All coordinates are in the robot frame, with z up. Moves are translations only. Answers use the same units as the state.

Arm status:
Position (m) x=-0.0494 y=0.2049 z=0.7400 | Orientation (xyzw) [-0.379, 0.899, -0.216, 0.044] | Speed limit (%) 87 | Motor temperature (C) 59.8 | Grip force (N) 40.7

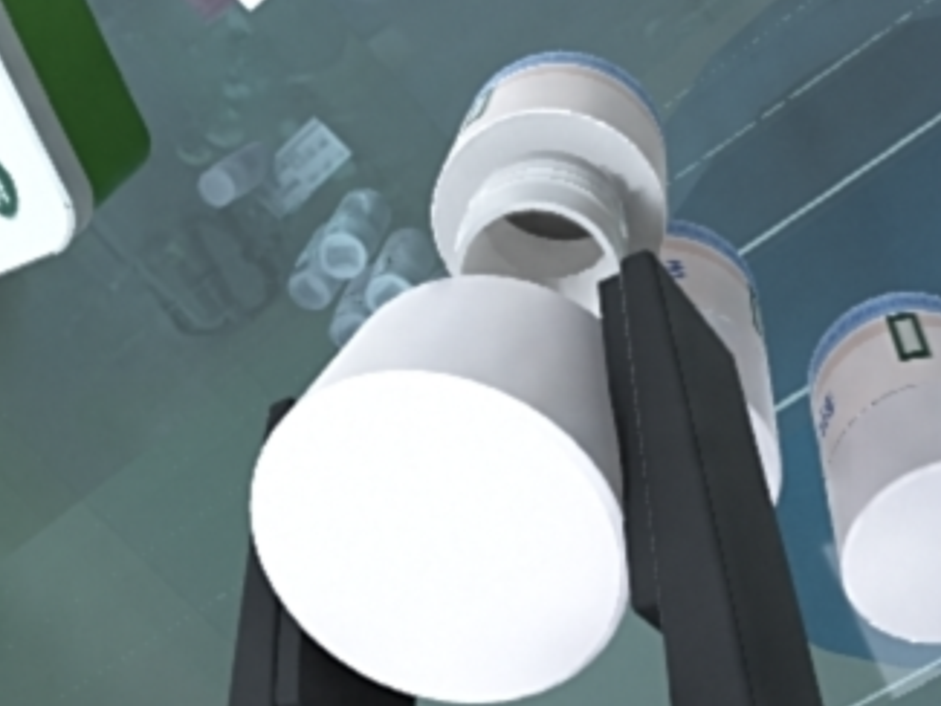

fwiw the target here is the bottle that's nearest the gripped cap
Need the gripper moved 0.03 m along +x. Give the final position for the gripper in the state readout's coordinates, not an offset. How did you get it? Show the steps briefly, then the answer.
Now at x=-0.0494 y=0.2049 z=0.7400
Move by x=0.0300 y=0.0000 z=0.0000
x: -0.0494 + 0.0300 = -0.0194
y: 0.2049 + 0.0000 = 0.2049
z: 0.7400 + 0.0000 = 0.7400
So: x=-0.0194 y=0.2049 z=0.7400
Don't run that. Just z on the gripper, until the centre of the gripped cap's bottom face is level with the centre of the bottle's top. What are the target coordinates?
x=-0.0494 y=0.2049 z=0.6897
